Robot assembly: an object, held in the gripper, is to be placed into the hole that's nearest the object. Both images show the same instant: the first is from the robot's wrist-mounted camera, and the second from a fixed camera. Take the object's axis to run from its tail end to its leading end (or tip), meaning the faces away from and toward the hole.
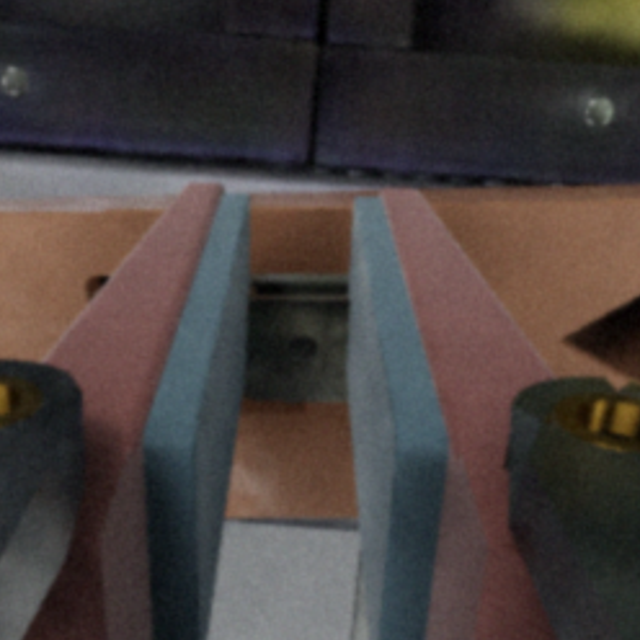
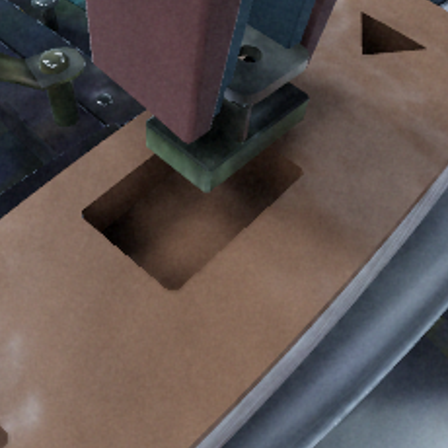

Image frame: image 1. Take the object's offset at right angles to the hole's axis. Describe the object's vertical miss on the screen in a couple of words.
Too far up
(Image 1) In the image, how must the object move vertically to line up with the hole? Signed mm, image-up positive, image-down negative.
-4 mm
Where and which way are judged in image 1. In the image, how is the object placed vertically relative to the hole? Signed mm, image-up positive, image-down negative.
+4 mm
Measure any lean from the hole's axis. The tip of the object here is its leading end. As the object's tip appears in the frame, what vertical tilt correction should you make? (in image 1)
Tip tilted down
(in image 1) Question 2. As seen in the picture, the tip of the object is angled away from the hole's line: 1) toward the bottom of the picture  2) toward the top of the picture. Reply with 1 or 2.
2
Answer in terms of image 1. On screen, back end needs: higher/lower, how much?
Higher, 3°
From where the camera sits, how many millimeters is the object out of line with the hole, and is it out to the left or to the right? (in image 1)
11 mm, to the right
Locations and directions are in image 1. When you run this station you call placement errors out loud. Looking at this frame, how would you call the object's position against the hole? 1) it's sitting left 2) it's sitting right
2
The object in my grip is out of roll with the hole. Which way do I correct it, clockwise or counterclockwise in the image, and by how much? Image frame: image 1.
Counterclockwise, by 2°.
